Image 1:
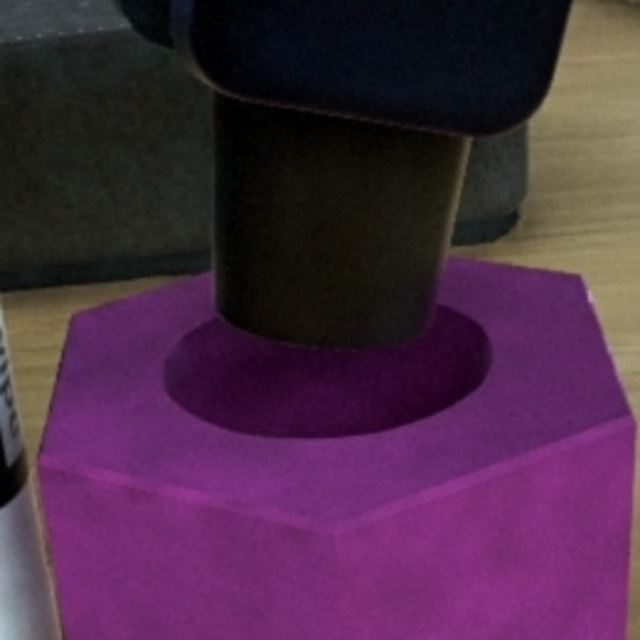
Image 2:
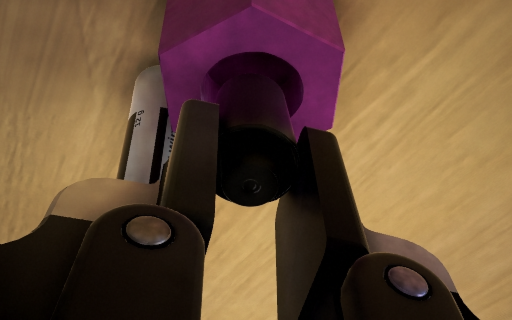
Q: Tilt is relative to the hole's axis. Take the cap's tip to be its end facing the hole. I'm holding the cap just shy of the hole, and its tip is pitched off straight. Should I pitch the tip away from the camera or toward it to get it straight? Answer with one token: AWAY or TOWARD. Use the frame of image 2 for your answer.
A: TOWARD
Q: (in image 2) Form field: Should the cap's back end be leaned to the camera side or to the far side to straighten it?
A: The back end should be leaned 11° to the far side.
